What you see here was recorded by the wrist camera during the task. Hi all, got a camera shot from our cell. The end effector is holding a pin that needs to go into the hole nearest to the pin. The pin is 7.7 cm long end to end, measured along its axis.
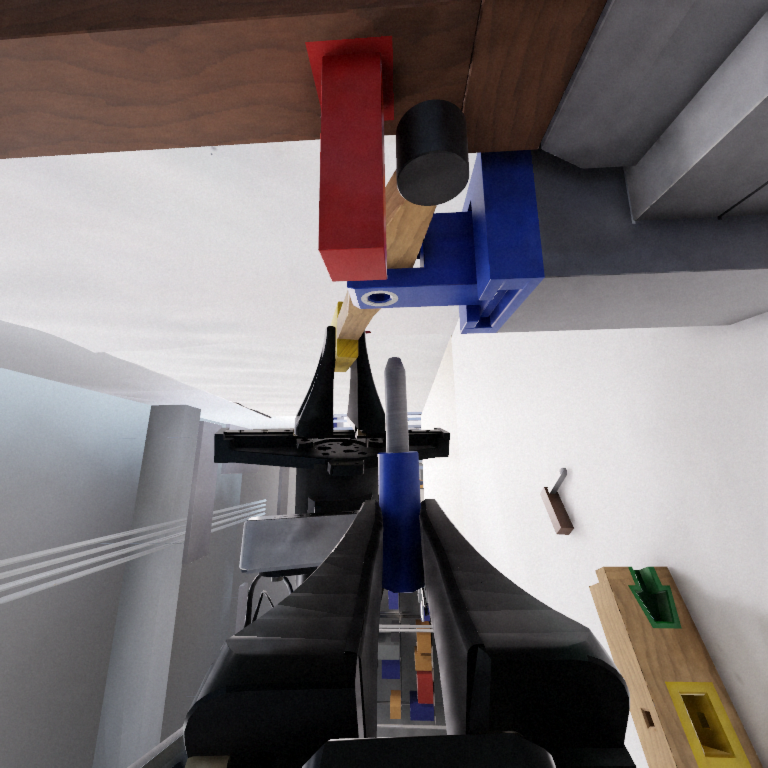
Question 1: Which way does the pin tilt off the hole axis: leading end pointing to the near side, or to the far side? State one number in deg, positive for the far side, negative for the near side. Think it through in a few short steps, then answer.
If it were straight, the pin would be seen about 76° from end-on
It's seen about 76° from end-on
Its rear end leans 76 - 76 = 0°
Final answer: 0
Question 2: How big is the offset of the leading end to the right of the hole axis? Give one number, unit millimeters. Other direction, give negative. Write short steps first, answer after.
Leading end at [394, 358], hole at [379, 298]
Gap along the axis ≈ 26.5 mm
Pushed straight in, it lands at [391, 291]
Its miss has a component of 12.5 px right
Scale that way ≈ 2.53 px/mm
Offset = 12.5 / 2.53 = 4.9 mm
Final answer: 4.9
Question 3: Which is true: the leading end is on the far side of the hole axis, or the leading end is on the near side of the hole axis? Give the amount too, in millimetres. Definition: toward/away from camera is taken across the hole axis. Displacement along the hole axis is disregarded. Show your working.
Leading end at [394, 358], hole at [379, 298]
Gap along the axis ≈ 26.5 mm
Pushed straight in, it lands at [391, 291]
Its miss has a component of 7.0 px to the near side
Scale that way ≈ 1.09 px/mm
Offset = 7.0 / 1.09 = 6.4 mm
Final answer: 6.4 mm to the near side
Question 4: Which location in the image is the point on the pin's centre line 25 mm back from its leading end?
[396, 425]
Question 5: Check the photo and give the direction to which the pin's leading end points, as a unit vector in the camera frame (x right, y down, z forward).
[-0.03, -0.98, 0.17]
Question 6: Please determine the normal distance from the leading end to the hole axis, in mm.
8.1
